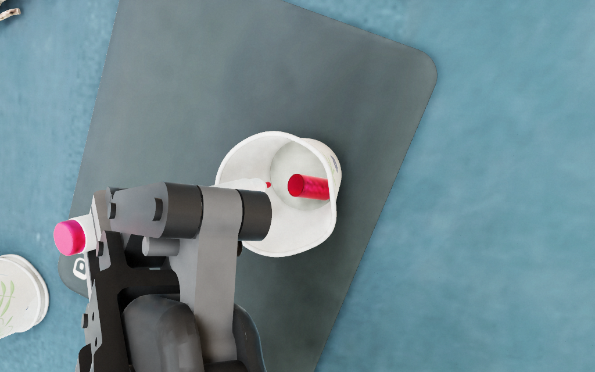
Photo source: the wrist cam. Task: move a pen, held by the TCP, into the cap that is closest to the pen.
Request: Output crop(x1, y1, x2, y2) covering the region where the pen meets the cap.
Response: crop(230, 120, 330, 220)
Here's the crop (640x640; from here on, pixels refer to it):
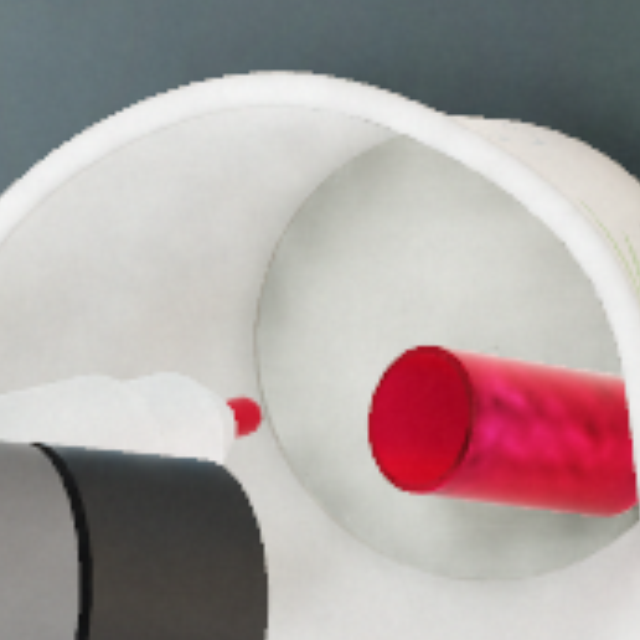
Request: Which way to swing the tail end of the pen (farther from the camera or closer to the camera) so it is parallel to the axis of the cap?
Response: Farther
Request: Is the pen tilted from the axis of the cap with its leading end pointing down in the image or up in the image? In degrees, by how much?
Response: Up, 13.0 degrees
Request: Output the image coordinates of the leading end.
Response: [251, 413]
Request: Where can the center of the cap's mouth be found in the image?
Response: [419, 419]
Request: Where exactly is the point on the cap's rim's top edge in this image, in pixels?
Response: [429, 353]
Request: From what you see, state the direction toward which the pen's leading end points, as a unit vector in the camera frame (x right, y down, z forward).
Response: [0.51, -0.15, 0.85]
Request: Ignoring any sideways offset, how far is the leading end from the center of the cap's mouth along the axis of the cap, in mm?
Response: 23 mm
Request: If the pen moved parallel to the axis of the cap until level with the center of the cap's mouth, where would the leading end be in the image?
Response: [413, 436]
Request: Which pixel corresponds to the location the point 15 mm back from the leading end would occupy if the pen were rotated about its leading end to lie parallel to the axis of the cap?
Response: [135, 397]
